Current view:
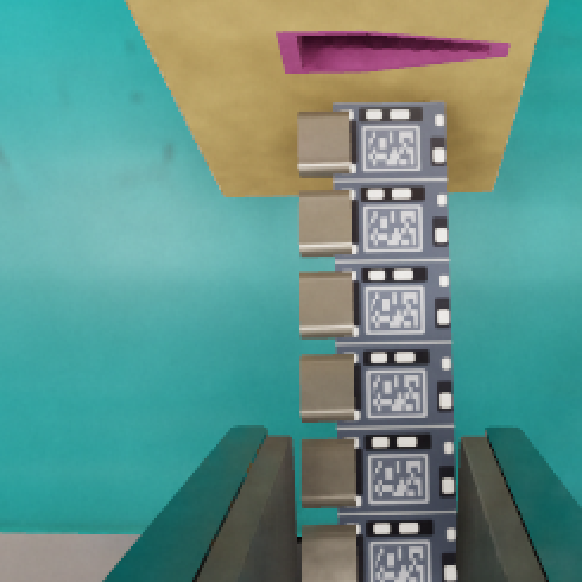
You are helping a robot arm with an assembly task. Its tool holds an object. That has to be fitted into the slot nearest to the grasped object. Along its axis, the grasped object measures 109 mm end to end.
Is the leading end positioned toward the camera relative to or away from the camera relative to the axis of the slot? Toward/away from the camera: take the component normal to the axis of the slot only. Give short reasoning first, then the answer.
Leading end at (371, 103), slot at (395, 51)
Gap along the axis ≈ 0.6 mm
Pushed straight in, it lands at (371, 99)
Its miss has a component of 47.4 px away from the camera
Scale that way ≈ 4.88 px/mm
Offset = 47.4 / 4.88 = 9.7 mm
So: Away
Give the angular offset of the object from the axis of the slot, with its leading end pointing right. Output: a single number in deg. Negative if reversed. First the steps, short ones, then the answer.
Leading end at (371, 103)
50 mm back along its center line: (384, 478)
If it were straight, that would be at (380, 477)
The difference has a component of 3.4 px right
At about 8.0 px/mm, that's 3.4 / 8.0 = 0.4 mm
Its rear end leans asin(0.4 / 50) = 0° that way
So: 0
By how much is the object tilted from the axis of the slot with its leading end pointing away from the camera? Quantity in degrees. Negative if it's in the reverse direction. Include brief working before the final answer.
If it were straight, the object would be seen about 57° from end-on
It's seen about 62° from end-on
Its rear end leans 62 - 57 = 5° away from the camera, so its leading end points toward the camera
So: -5
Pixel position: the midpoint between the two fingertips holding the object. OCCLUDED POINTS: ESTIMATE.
(376, 501)
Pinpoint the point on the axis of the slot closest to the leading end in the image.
(395, 56)
